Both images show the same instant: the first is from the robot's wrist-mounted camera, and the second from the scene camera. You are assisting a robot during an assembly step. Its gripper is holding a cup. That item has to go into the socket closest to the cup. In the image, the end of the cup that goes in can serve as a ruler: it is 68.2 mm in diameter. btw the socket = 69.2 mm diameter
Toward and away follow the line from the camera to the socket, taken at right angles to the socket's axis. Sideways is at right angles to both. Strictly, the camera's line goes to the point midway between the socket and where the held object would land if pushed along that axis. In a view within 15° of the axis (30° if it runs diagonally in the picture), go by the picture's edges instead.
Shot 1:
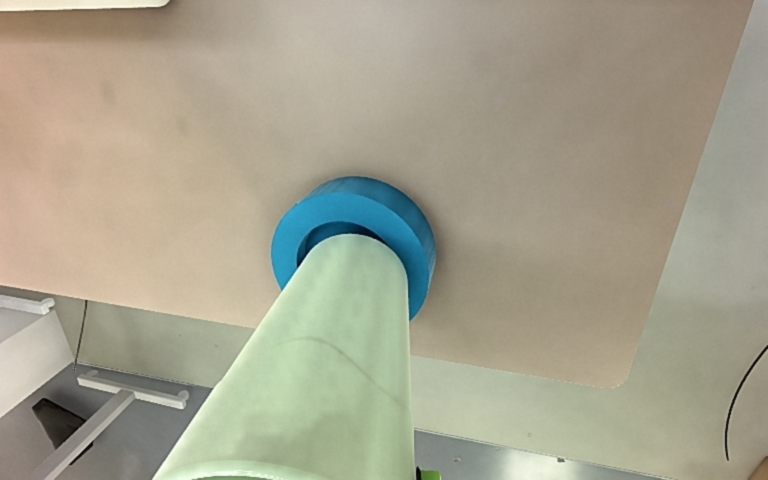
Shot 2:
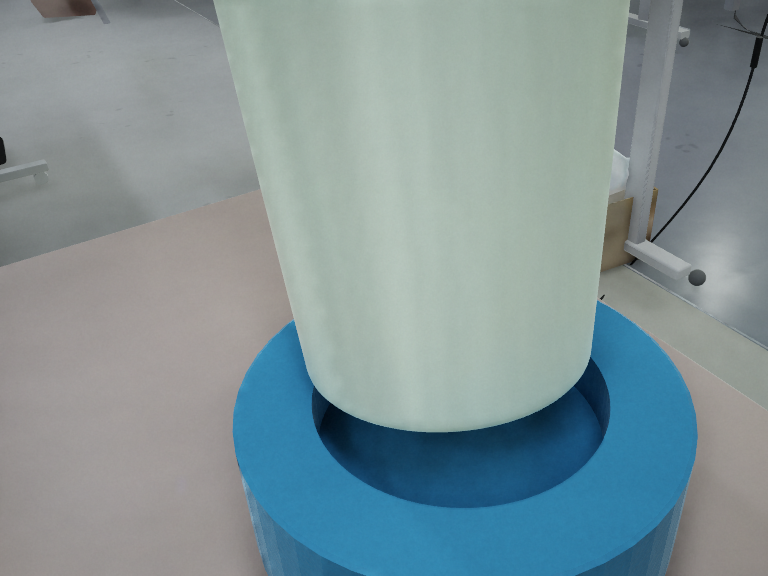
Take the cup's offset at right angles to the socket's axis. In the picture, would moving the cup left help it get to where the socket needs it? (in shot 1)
Yes
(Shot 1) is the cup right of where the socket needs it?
yes
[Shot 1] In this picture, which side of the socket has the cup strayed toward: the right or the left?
It has strayed toward the right.
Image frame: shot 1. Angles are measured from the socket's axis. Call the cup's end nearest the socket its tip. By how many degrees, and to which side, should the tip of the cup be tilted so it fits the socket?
8° to the right
